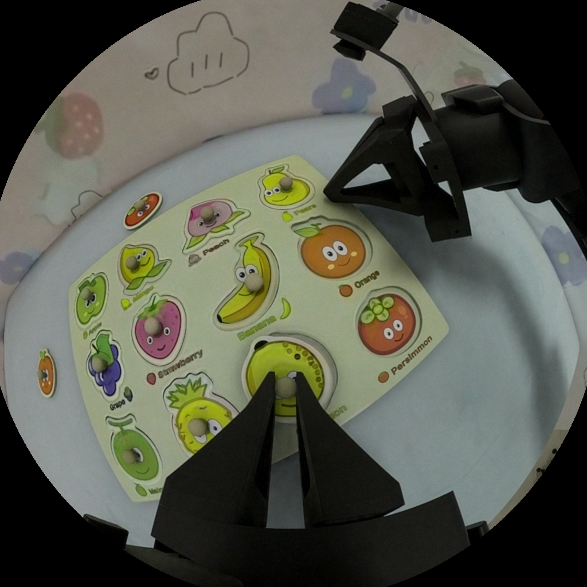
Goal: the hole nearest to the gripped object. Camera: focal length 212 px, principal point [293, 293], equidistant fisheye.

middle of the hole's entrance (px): [295, 375]
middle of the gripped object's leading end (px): [286, 381]
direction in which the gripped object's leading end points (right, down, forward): [-0.01, 0.14, 0.99]
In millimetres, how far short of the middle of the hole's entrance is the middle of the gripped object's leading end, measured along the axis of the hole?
Hard to tell from nearly end-on: roughly 0 to 14 mm. A side view would settle it.
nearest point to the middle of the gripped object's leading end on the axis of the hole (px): [295, 375]
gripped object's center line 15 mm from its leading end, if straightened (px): [285, 382]
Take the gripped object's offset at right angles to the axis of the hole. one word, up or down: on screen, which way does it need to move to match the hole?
up
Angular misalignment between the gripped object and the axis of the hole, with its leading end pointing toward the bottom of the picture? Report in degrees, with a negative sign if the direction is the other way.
-12.3
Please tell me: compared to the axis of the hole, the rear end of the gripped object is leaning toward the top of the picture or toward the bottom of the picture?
down
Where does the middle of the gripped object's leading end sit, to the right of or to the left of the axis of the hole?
left
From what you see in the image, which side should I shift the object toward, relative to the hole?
The right
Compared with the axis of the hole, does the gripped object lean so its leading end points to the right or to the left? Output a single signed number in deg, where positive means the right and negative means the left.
-0.3
